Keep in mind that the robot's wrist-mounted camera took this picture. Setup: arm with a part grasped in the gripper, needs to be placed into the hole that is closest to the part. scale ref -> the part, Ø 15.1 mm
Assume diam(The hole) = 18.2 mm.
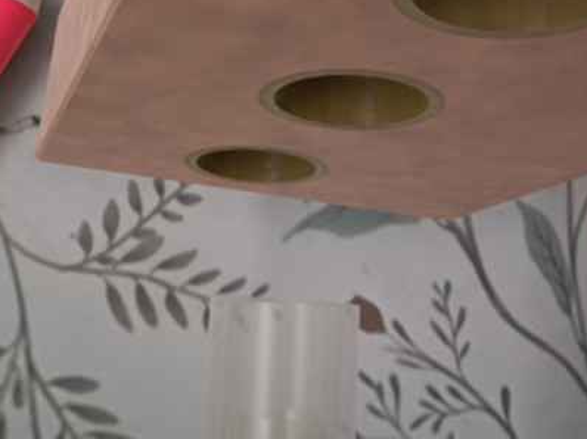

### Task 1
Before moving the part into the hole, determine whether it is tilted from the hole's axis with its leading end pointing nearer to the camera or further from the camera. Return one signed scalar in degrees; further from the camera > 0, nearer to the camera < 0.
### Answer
-8
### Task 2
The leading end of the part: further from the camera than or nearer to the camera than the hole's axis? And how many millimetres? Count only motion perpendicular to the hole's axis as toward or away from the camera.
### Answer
nearer, 5.9 mm
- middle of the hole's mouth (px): [350, 102]
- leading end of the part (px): [284, 299]
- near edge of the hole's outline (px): [354, 74]
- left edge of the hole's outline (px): [273, 99]
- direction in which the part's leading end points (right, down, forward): [0.06, -0.96, 0.29]
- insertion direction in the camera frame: [0.07, -0.91, 0.41]
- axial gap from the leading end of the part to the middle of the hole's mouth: 23.6 mm
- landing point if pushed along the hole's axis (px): [295, 82]
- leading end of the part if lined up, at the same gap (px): [346, 310]
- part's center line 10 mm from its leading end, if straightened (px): [279, 406]
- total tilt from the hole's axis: 8°
